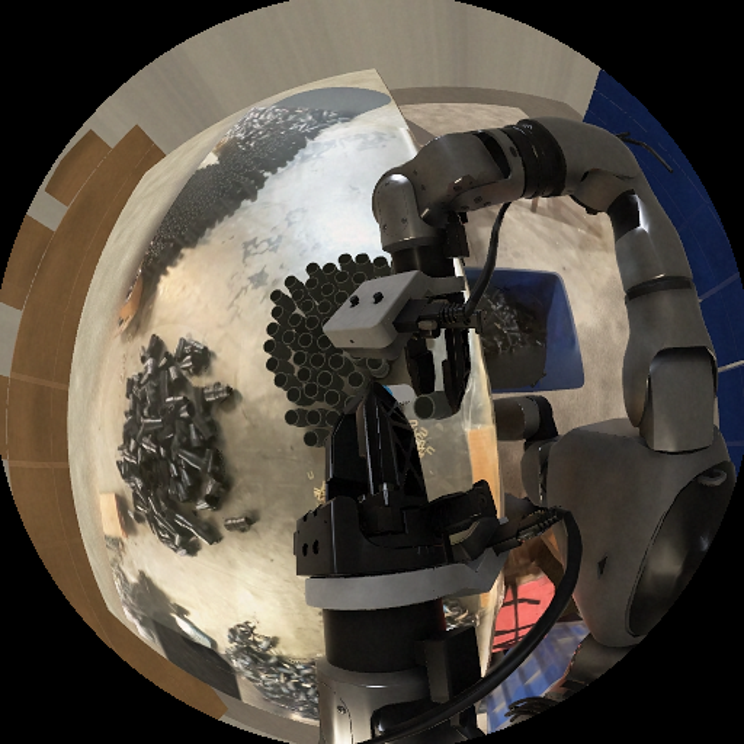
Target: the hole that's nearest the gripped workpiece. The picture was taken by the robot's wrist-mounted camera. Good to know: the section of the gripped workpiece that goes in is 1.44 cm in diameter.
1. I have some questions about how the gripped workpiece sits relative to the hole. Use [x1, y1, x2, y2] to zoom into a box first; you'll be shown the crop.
[350, 320, 500, 470]
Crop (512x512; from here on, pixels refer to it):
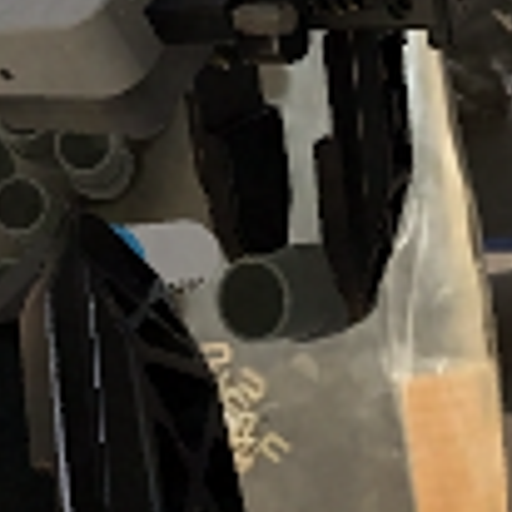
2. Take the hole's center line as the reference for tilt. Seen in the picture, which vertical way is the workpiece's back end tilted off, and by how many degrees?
Down, 2°
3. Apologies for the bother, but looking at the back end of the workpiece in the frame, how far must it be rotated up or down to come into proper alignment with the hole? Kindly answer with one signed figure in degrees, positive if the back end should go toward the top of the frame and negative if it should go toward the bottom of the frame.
+2°
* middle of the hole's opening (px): (250,300)
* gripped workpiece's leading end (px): (201,252)
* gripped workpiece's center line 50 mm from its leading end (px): (45,276)
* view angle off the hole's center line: 33°
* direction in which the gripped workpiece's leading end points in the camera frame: [0.66, -0.02, 0.75]
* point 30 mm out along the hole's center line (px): (174,313)
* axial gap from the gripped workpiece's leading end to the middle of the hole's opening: 18.7 mm
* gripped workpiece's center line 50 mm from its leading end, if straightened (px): (38,264)
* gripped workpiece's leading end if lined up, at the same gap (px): (205,308)
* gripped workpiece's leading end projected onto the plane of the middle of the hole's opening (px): (246,248)
